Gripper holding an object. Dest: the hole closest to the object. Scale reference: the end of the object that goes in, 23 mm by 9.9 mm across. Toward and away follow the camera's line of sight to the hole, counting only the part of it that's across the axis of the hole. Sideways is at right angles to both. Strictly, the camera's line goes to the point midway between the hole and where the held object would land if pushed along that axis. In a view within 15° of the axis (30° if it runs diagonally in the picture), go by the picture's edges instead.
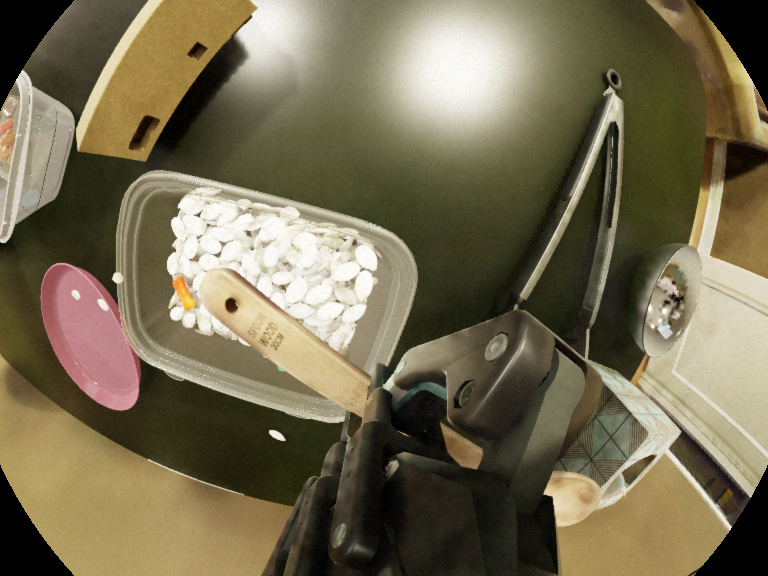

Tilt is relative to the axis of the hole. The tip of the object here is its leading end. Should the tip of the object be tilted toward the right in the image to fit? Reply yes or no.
yes
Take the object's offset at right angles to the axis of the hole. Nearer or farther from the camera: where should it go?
nearer
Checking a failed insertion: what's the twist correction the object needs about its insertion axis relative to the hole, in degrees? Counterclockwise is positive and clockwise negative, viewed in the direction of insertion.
9°
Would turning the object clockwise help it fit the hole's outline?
No.
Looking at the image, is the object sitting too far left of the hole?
Yes
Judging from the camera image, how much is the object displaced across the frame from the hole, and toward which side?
6 mm toward the left
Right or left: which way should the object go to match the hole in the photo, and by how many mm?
Right, 6 mm
